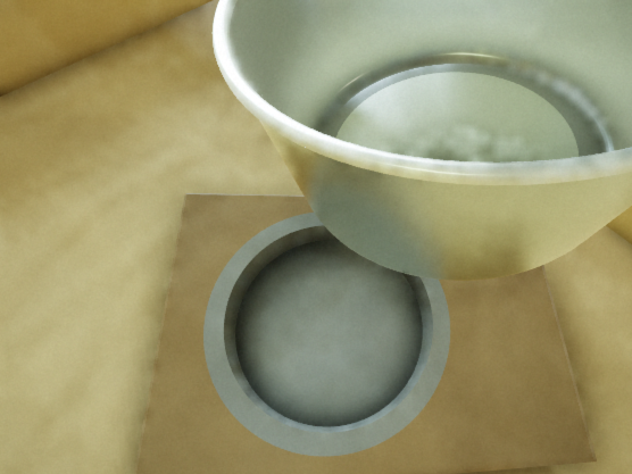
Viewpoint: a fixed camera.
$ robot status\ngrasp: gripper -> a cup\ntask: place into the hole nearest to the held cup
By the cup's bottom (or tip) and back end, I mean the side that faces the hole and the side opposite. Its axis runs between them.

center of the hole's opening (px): (332, 316)
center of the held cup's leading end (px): (446, 150)
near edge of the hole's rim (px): (290, 426)
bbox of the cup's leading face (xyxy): [304, 60, 612, 284]
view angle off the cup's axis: 47.3°
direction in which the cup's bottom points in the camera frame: [0.12, 0.42, 0.90]
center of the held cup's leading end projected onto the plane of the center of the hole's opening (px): (399, 244)
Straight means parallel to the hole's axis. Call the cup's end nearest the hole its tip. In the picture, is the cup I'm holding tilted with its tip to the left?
No
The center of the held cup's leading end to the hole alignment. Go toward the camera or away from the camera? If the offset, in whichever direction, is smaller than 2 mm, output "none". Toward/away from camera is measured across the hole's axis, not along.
toward
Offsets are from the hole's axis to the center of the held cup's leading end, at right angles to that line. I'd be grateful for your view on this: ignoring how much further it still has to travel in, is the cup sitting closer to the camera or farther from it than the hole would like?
farther
